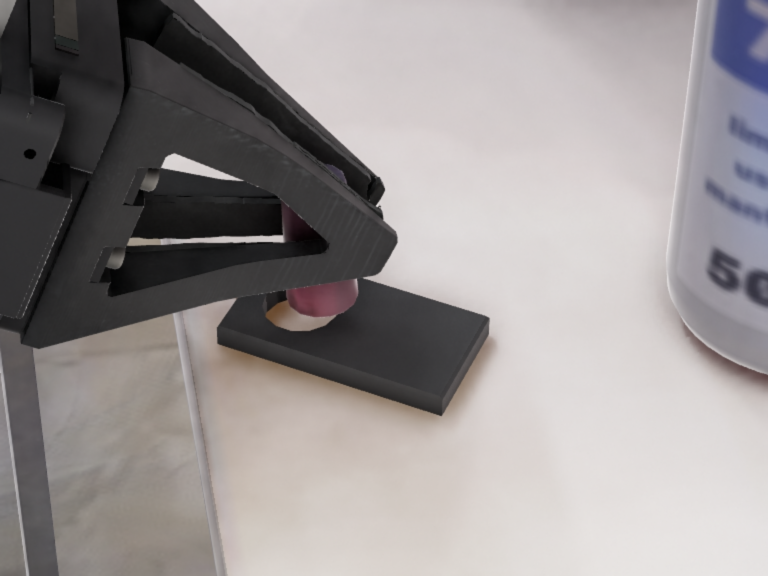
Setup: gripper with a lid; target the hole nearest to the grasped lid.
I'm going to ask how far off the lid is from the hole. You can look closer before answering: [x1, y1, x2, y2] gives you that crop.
[220, 220, 440, 440]
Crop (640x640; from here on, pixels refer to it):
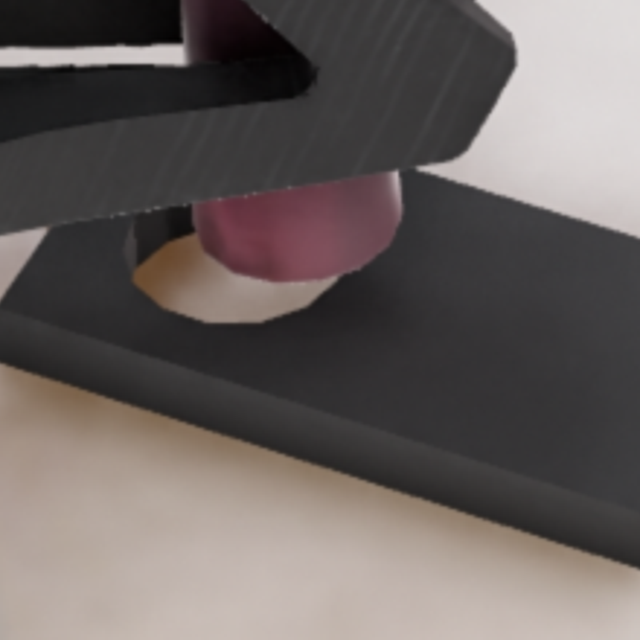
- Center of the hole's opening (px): [235, 247]
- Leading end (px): [298, 229]
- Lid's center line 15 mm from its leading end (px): [286, 76]
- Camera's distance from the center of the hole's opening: 58.5 cm
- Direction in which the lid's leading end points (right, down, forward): [0.05, 0.81, 0.59]
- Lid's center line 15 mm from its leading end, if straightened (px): [298, 91]
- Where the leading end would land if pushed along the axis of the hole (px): [299, 296]

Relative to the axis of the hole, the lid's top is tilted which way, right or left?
Left

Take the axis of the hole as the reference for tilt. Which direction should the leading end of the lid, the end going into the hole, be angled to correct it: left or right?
left

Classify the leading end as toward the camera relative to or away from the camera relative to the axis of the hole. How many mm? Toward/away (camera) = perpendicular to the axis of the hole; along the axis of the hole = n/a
Toward, 5.7 mm

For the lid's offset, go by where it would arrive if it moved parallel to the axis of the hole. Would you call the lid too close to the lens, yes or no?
Yes

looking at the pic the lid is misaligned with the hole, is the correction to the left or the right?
to the left

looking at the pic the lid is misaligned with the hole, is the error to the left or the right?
to the right

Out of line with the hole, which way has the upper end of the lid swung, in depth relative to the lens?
Away from the lens

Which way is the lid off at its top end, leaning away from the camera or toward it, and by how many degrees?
Away from the camera, 7°
